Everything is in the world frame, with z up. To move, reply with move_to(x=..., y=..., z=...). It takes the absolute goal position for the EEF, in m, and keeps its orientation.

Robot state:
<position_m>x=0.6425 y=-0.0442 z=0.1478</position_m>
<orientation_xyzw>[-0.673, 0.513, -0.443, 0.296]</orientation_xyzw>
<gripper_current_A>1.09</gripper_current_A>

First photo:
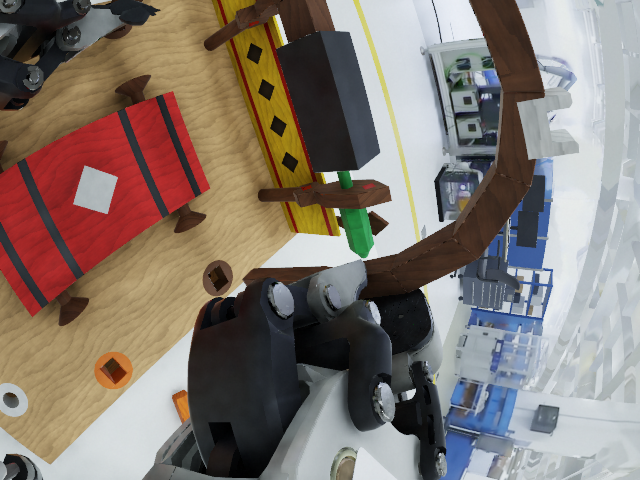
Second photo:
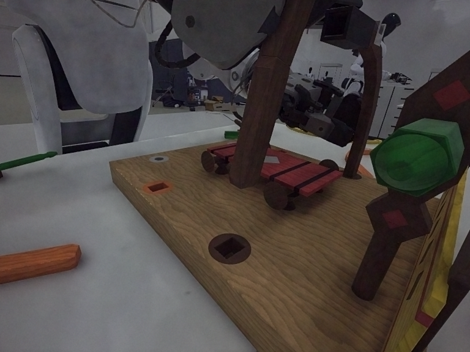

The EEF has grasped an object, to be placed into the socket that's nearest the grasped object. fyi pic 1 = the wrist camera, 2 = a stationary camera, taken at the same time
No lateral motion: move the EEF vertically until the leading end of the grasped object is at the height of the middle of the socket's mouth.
move_to(x=0.6425, y=-0.0442, z=0.1038)
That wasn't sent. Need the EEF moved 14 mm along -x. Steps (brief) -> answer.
Now at x=0.6425 y=-0.0442 z=0.1478
Move by x=-0.0140 y=0.0000 z=0.0000
x: 0.6425 - 0.0140 = 0.6285
y: -0.0442 + 0.0000 = -0.0442
z: 0.1478 + 0.0000 = 0.1478
Answer: move_to(x=0.6285, y=-0.0442, z=0.1478)
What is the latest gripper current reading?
1.09 A
